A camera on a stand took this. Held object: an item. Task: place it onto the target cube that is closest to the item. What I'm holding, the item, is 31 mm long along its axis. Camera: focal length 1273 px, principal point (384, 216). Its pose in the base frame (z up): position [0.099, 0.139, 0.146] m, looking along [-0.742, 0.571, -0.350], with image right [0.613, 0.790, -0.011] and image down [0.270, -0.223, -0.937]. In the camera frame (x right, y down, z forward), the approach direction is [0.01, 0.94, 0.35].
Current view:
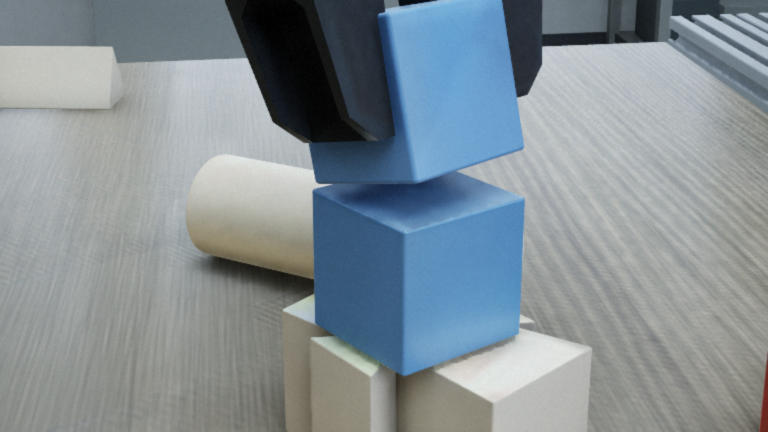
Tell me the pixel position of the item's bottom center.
(420, 166)
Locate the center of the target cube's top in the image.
(417, 192)
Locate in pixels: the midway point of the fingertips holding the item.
(416, 119)
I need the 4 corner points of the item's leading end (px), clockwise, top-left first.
(313, 184), (422, 152), (527, 148), (417, 184)
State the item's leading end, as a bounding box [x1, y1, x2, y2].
[313, 148, 527, 184]
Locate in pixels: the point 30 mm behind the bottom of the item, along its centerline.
(394, 13)
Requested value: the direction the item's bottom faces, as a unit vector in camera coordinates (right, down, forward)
[0.17, 0.97, 0.17]
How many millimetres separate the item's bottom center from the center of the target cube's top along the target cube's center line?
5.1 mm
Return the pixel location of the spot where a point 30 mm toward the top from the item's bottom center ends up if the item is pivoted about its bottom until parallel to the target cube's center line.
(419, 14)
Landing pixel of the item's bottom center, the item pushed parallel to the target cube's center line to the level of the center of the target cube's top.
(420, 191)
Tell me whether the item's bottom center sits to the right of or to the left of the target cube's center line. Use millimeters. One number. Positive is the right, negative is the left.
0.5
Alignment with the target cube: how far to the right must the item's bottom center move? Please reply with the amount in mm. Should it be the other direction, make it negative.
-0.5
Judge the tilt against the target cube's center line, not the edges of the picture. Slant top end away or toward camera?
toward
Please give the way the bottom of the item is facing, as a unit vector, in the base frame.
[0.24, 0.02, -0.97]
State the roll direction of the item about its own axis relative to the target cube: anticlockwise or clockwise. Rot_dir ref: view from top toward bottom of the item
anticlockwise
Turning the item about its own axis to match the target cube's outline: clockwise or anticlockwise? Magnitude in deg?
clockwise, 6.1 degrees
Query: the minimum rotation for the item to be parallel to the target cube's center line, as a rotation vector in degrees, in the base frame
[-1, 14, 0]
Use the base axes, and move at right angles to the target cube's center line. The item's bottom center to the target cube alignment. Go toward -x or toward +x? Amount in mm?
-x, 0.2 mm
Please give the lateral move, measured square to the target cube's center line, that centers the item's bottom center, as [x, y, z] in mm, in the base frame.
[-0.2, -0.5, 0.0]
